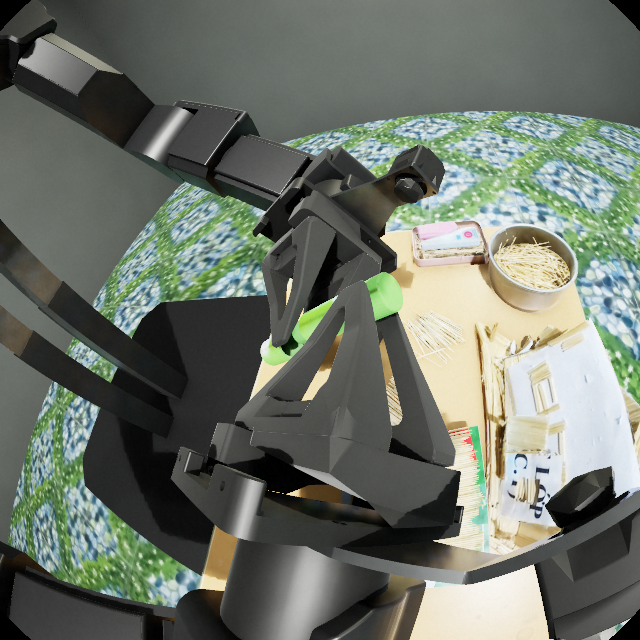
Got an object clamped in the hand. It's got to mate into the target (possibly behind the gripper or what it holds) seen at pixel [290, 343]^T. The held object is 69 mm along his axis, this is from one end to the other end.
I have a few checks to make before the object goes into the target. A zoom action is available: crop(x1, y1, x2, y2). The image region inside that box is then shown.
crop(230, 290, 330, 390)
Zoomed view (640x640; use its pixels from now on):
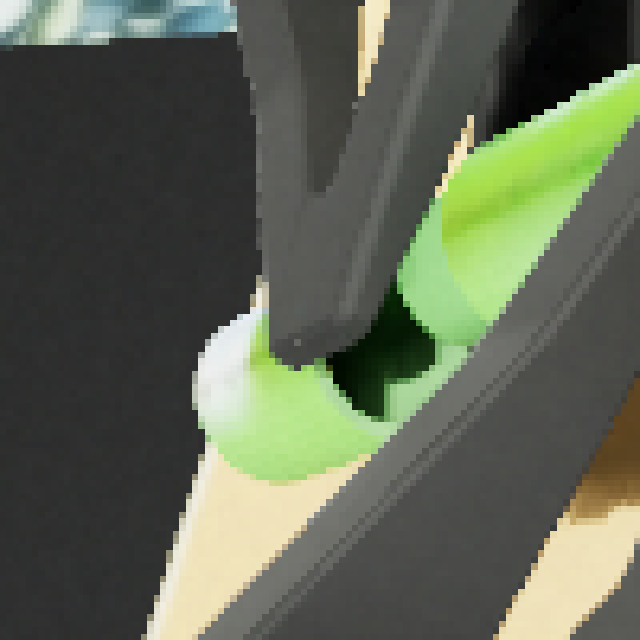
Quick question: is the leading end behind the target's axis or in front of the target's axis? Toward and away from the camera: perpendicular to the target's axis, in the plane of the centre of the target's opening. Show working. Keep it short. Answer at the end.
Leading end at (459, 272), target at (389, 345)
Gap along the axis ≈ 12.1 mm
Pushed straight in, it lands at (390, 306)
Its miss has a component of 18.3 px away from the viewer
Scale that way ≈ 8.16 px/mm
Offset = 18.3 / 8.16 = 2.2 mm
Final answer: behind
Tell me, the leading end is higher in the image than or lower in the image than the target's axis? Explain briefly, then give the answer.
Leading end at (459, 272), target at (389, 345)
Gap along the axis ≈ 12.1 mm
Pushed straight in, it lands at (390, 306)
Its miss has a component of 35.1 px toward the top of the picture
Scale that way ≈ 10.14 px/mm
Offset = 35.1 / 10.14 = 3.5 mm
Final answer: higher
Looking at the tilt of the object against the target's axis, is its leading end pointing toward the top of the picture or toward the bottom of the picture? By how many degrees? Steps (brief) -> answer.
Leading end at (459, 272)
10 mm back along its center line: (523, 242)
If it were straight, that would be at (521, 241)
The difference has a component of 1.7 px toward the bottom of the picture
At about 11.09 px/mm, that's 1.7 / 11.09 = 0.2 mm
Its back end leans asin(0.2 / 10) = 1° that way, so its leading end points toward the top of the picture
Final answer: 1° up
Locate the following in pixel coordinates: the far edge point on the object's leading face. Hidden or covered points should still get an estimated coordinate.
(512, 247)
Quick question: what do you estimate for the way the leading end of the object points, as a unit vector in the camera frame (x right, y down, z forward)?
[-0.63, 0.30, 0.72]
